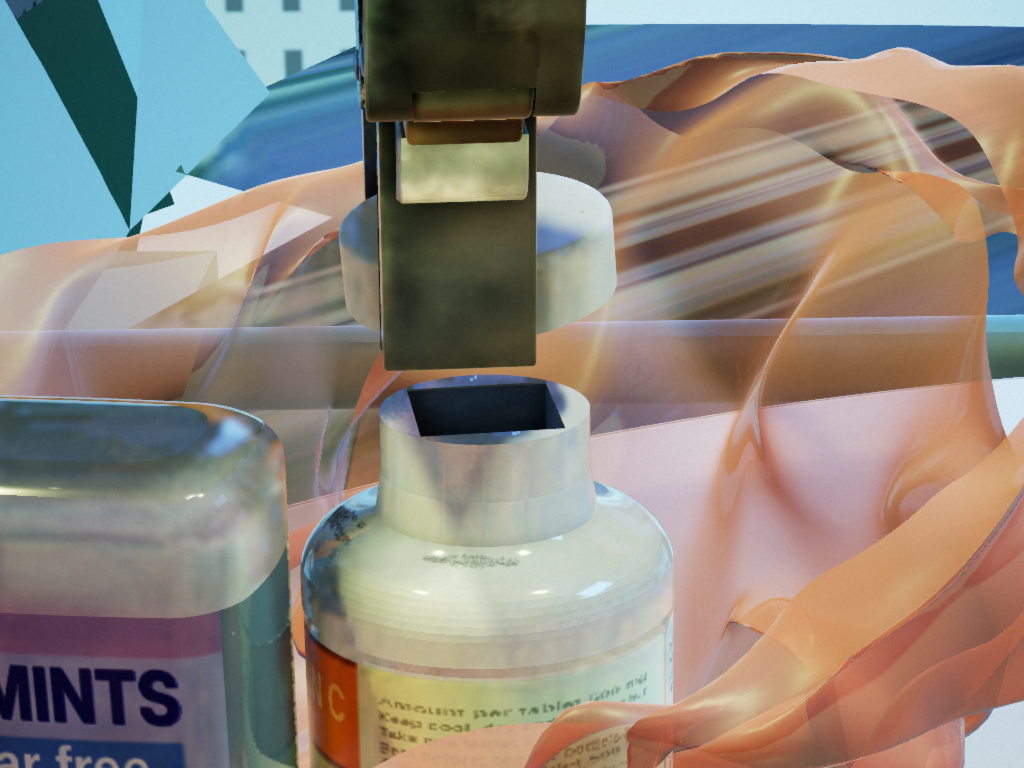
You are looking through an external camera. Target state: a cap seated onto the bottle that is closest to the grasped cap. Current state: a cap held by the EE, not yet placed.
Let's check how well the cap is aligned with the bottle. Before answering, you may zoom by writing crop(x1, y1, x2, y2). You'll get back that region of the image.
crop(280, 190, 660, 570)
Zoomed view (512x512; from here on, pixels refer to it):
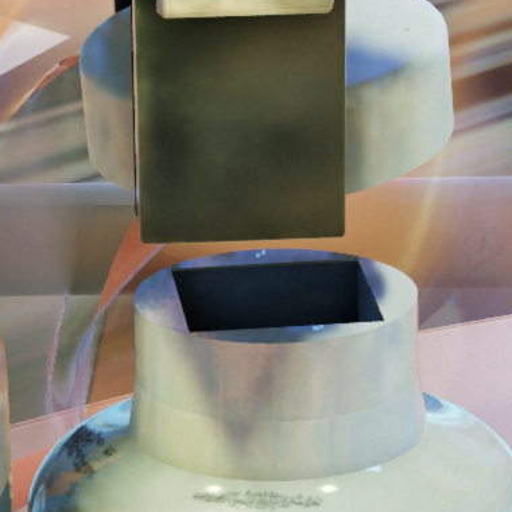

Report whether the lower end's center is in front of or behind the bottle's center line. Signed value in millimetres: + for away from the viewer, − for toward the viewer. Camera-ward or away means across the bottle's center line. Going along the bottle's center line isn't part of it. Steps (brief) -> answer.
Lower end at (271, 133), bottle at (275, 294)
Gap along the axis ≈ 18.4 mm
Pushed straight on, it lands at (274, 294)
Its miss has a component of 0.2 px toward the viewer
Scale that way ≈ 3.04 px/mm
Offset = 0.2 / 3.04 = 0.1 mm
Answer: -0.1

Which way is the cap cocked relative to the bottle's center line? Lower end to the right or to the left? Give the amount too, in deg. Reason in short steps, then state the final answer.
Lower end at (271, 133)
10 mm back along its center line: (263, 47)
If it were straight, that would be at (269, 44)
The difference has a component of 5.9 px to the left
At about 9.37 px/mm, that's 5.9 / 9.37 = 0.6 mm
Its tail end leans asin(0.6 / 10) = 3° that way, so its lower end points to the right
Answer: Right, 3 degrees

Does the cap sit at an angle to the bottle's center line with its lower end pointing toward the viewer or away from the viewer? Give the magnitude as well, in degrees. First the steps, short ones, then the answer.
If it were straight, the cap would be seen about 73° from end-on
It's seen about 68° from end-on
Its tail end leans 73 - 68 = 5° toward the viewer, so its lower end points away from the viewer
Answer: Away, 5 degrees
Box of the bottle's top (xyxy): [131, 248, 419, 343]
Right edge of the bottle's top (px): (419, 291)
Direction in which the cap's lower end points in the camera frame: [0.08, 0.91, 0.41]
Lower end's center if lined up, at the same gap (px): (272, 133)
